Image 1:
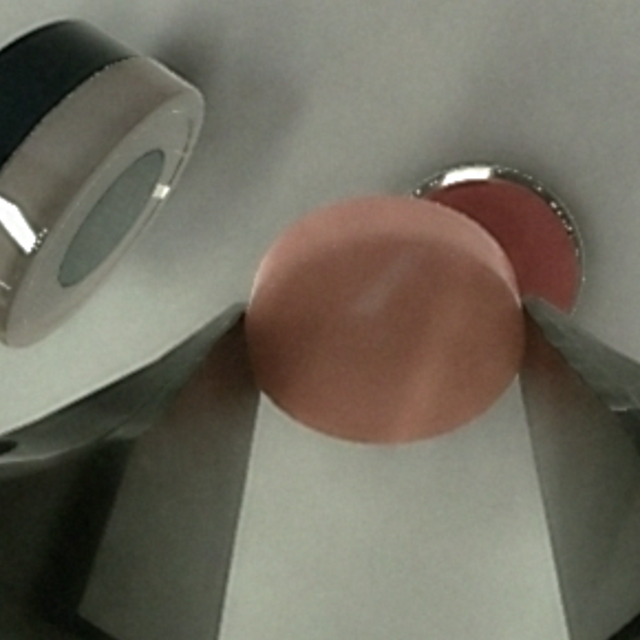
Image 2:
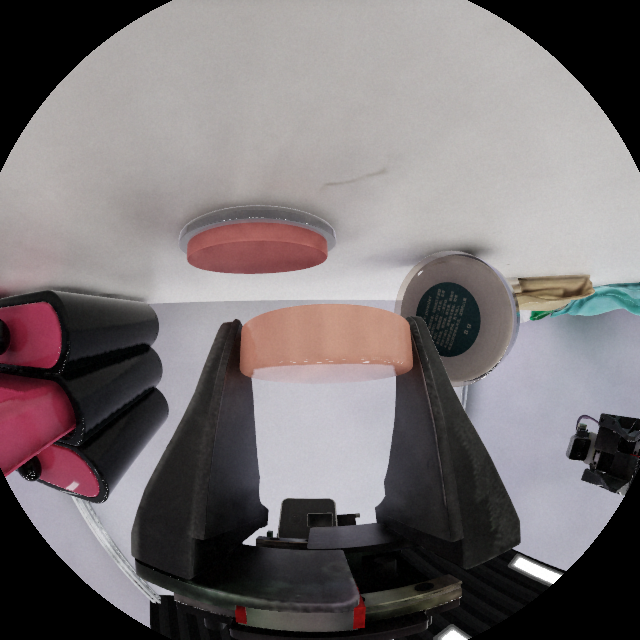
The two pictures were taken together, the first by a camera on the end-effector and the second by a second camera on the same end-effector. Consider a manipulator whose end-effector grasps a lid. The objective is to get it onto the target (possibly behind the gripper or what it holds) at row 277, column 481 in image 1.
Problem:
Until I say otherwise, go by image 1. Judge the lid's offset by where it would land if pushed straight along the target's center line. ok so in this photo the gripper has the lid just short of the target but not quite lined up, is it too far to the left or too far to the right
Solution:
too far to the left

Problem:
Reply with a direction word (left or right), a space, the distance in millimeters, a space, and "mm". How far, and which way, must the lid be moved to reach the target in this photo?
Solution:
right 22.5 mm

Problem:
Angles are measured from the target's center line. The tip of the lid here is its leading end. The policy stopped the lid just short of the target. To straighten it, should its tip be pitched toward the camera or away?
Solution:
Its tip should be pitched away from the camera.

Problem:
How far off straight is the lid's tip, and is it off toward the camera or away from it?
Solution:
21°, toward the camera

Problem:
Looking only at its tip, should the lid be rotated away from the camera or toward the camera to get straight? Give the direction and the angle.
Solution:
Away from the camera, 21°

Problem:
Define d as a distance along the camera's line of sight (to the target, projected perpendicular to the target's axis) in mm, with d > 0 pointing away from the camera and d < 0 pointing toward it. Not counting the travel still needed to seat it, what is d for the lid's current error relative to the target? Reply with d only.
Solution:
-3.4
